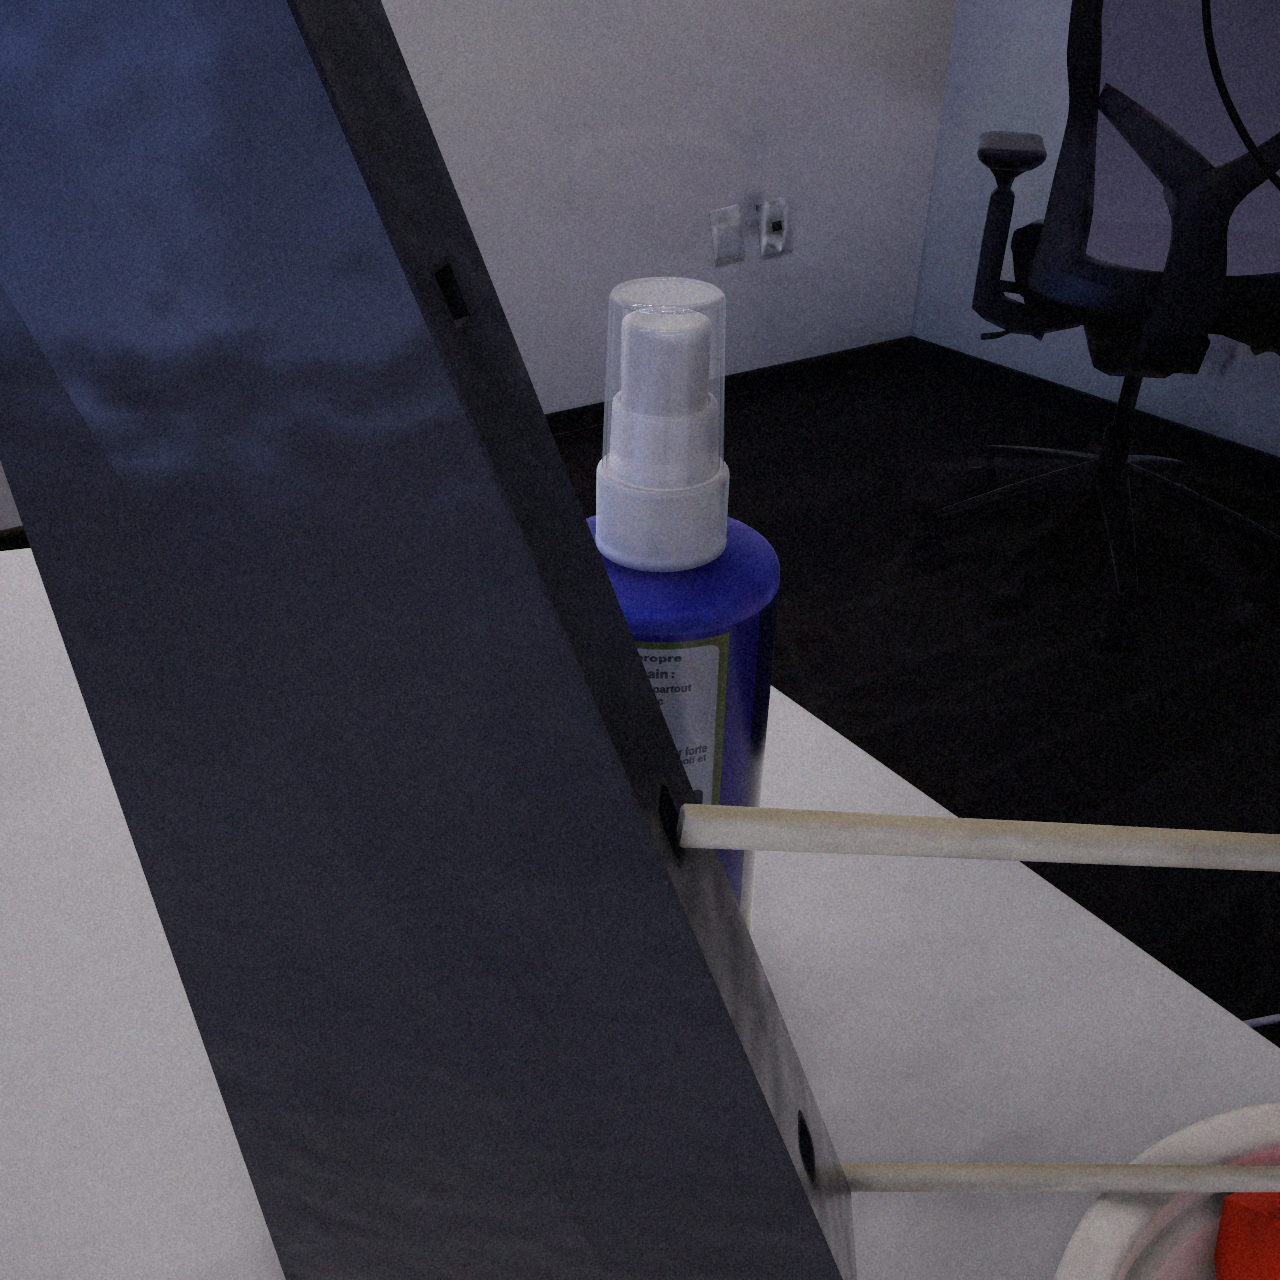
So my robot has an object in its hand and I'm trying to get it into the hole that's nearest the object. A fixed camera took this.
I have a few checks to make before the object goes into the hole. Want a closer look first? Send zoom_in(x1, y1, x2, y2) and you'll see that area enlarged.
zoom_in(620, 700, 850, 930)
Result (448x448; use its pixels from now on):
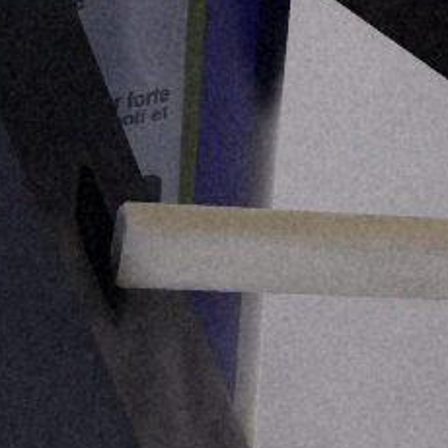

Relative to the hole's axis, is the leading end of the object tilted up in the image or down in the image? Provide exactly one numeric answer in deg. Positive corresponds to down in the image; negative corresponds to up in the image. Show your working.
Leading end at (117, 244)
10 mm back along its center line: (262, 250)
If it were straight, that would be at (261, 215)
The difference has a component of 35.4 px down in the image
At about 15.23 px/mm, that's 35.4 / 15.23 = 2.3 mm
Its tail end leans asin(2.3 / 10) = 13° that way, so its leading end points up in the image
Answer: -13

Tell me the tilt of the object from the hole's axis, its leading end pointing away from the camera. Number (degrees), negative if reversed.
-26

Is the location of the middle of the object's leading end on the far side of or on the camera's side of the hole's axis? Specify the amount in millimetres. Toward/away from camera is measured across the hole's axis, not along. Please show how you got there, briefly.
Leading end at (117, 244), hole at (99, 235)
Gap along the axis ≈ 1.8 mm
Pushed straight in, it lands at (91, 249)
Its miss has a component of 10.4 px towards the camera
Scale that way ≈ 3.82 px/mm
Offset = 10.4 / 3.82 = 2.7 mm
Answer: 2.7 mm to the camera's side

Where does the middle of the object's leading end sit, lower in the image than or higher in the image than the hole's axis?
lower

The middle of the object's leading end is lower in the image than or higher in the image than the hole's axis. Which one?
lower

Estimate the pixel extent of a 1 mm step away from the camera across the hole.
3.8

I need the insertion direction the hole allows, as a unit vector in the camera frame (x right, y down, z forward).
[-0.94, 0.23, 0.25]

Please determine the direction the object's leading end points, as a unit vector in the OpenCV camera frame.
[-0.99, -0.07, -0.14]
